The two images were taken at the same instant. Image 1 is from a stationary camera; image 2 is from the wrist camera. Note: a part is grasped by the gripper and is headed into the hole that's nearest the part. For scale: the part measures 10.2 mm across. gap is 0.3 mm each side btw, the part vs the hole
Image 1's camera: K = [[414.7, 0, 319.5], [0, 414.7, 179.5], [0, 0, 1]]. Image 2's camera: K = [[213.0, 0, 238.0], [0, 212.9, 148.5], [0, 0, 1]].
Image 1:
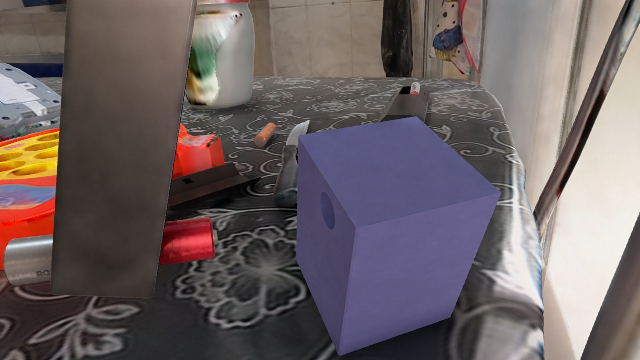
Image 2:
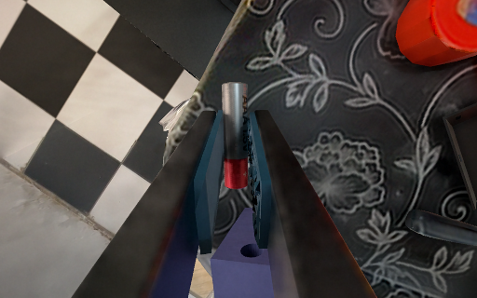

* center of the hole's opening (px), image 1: x=327, y=210
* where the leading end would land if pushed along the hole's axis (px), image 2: x=242, y=253
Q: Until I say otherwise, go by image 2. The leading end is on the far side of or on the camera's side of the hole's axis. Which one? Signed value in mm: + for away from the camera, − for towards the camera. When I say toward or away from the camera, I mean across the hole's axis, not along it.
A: -2
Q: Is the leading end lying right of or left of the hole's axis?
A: left
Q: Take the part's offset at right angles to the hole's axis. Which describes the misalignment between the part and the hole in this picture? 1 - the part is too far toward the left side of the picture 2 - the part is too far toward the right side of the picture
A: 1
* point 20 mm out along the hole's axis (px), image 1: x=258, y=226
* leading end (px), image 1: x=217, y=236
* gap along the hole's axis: 31 mm
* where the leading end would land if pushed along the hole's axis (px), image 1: x=332, y=210
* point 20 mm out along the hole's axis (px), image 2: x=248, y=209
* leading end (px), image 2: x=236, y=187
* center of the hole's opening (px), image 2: x=252, y=250
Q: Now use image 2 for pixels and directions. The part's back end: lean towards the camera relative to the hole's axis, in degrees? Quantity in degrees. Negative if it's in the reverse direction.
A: 4
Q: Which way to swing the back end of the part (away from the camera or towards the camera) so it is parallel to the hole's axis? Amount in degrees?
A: away, 4 degrees
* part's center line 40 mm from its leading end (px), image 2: x=234, y=94
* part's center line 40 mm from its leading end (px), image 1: x=34, y=259
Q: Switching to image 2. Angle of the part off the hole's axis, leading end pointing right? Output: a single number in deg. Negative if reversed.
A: -5
